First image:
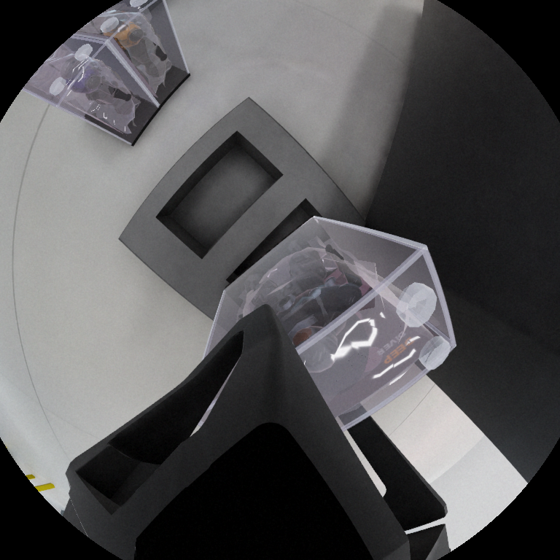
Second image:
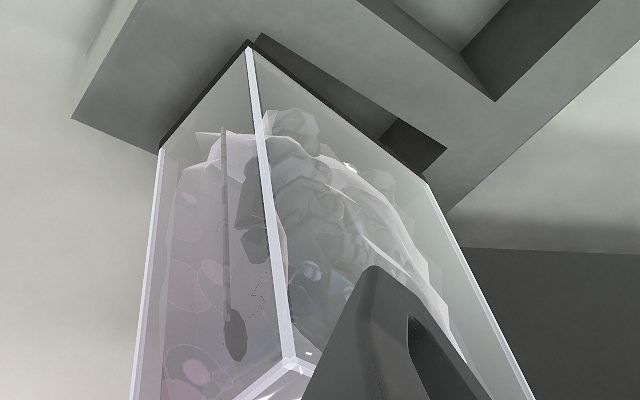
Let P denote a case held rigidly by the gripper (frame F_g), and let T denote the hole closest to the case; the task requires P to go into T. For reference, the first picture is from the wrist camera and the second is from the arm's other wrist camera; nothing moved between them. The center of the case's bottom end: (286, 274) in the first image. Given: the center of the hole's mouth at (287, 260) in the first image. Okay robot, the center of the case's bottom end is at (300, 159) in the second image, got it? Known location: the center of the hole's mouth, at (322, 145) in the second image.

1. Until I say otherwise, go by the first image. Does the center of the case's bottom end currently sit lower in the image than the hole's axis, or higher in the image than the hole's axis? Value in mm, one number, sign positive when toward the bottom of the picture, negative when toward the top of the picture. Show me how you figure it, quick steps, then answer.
Leading end at (286, 274), hole at (287, 260)
Gap along the axis ≈ 8.3 mm
Pushed straight in, it lands at (284, 271)
Its miss has a component of 11.3 px toward the bottom of the picture
Scale that way ≈ 1.24 px/mm
Offset = 11.3 / 1.24 = 9.1 mm
Final answer: +9.1
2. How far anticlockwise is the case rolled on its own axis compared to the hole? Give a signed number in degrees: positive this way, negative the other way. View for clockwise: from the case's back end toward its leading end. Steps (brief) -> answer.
Across its leading end, its midline runs from (244, 308) to (330, 239)
Matched to the hole, that would run from (248, 311) to (326, 235)
So it's rolled about 6° clockwise
Final answer: -6
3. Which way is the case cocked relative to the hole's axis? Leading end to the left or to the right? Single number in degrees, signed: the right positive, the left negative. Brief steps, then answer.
Leading end at (286, 274)
50 mm back along its center line: (298, 303)
If it were straight, that would be at (305, 301)
The difference has a component of 6.5 px to the left
At about 1.78 px/mm, that's 6.5 / 1.78 = 3.7 mm
Its back end leans asin(3.7 / 50) = 4° that way, so its leading end points to the right
Final answer: +4
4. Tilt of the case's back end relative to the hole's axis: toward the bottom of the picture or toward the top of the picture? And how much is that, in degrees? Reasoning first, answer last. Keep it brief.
Leading end at (286, 274)
50 mm back along its center line: (298, 303)
If it were straight, that would be at (305, 301)
The difference has a component of 1.2 px toward the bottom of the picture
At about 1.68 px/mm, that's 1.2 / 1.68 = 0.7 mm
Its back end leans asin(0.7 / 50) = 1° that way, so its leading end points toward the top of the picture
Final answer: down, 1°
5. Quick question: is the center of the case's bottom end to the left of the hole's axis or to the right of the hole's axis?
left
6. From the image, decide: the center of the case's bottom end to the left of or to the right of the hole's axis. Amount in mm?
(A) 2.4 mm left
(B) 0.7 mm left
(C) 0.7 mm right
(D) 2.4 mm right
A
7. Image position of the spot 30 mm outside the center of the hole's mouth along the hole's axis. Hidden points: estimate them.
(297, 270)
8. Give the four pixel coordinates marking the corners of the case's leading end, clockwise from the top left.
(224, 287), (312, 215), (346, 262), (263, 326)
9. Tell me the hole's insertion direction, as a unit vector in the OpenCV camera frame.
[-0.18, -0.31, 0.93]
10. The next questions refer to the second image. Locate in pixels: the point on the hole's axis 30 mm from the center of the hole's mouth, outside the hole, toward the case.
(338, 200)
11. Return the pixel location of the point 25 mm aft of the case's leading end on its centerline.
(310, 204)
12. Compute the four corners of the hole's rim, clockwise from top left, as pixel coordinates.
(261, 31), (448, 148), (366, 227), (181, 142)
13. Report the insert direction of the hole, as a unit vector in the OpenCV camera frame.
[-0.18, -0.67, 0.72]
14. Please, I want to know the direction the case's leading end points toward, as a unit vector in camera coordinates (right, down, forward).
[-0.15, -0.62, 0.77]
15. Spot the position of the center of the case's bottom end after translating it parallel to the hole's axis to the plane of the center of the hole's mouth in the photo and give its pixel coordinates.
(297, 145)
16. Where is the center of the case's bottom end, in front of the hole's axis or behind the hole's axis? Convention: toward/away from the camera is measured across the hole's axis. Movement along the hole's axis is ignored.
in front
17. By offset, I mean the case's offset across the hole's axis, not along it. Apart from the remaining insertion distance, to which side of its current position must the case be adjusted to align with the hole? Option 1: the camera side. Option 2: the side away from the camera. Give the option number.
2
